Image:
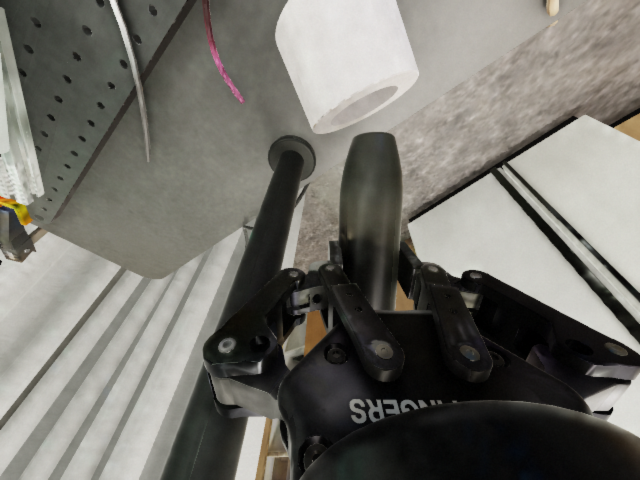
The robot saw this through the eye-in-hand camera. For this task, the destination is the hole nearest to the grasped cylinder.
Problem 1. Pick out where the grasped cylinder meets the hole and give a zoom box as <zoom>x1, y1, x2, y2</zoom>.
<zoom>260, 50, 630, 420</zoom>
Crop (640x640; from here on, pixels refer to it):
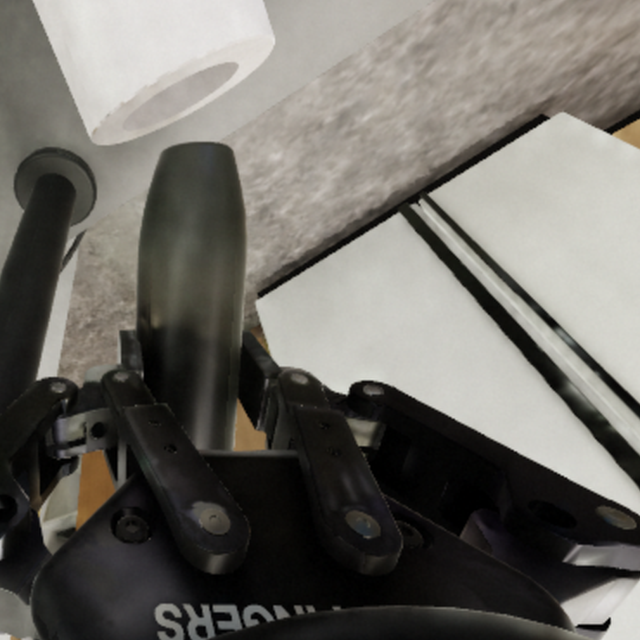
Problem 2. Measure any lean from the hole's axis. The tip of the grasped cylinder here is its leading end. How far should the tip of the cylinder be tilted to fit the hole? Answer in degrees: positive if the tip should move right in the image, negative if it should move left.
-23°
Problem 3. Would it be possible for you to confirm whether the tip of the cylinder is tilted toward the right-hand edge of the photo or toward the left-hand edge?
It is tilted toward the right-hand edge.
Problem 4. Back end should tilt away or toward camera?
away
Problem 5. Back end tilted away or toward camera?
toward
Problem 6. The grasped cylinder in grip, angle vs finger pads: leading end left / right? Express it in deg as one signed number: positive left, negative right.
0
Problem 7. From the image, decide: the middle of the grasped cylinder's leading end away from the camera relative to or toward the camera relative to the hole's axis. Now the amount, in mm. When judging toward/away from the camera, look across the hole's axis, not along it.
Hard to tell from this view: somewhere between 8.0 mm toward and 3.0 mm away. I'd look again from closer, or from another side.
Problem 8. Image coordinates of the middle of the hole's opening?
(178, 99)
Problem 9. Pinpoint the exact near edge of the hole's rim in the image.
(172, 84)
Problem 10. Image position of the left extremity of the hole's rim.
(123, 129)
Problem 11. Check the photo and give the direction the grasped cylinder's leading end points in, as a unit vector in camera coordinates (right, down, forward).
[0.01, -0.98, -0.17]
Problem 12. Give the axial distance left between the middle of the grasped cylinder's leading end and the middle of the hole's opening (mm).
17.3 mm
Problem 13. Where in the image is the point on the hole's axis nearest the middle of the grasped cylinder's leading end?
(196, 149)
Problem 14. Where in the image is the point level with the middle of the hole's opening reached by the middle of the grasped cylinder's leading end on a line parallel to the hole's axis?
(177, 99)
